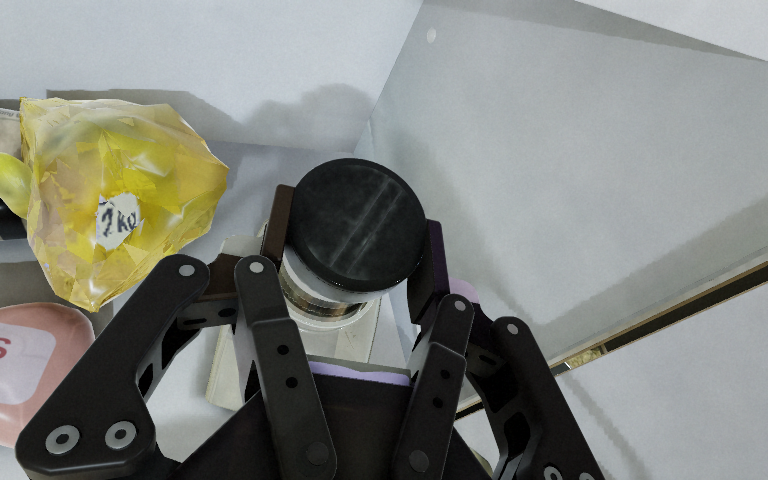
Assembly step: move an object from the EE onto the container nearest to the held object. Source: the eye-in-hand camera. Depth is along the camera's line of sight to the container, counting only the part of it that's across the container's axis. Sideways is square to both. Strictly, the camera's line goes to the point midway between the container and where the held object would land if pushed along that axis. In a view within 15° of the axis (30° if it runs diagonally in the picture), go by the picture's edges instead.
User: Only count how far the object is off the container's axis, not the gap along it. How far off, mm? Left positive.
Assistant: -2.3 mm
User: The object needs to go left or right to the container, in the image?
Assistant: Left
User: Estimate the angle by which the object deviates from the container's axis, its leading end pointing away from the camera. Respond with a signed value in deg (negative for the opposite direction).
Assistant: 12
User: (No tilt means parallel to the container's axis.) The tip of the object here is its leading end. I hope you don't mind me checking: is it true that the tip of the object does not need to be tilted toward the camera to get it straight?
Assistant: No
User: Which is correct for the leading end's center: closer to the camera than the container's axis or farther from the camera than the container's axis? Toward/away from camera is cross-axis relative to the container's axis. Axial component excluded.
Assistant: closer
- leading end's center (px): [348, 238]
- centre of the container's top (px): [332, 255]
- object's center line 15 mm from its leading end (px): [358, 224]
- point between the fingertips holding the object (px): [355, 214]
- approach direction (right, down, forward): [-0.36, 0.53, 0.77]
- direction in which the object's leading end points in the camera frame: [-0.31, 0.35, 0.88]
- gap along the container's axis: 21.1 mm
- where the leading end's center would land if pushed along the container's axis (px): [334, 263]
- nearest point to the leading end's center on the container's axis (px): [346, 230]
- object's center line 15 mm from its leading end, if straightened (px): [360, 218]
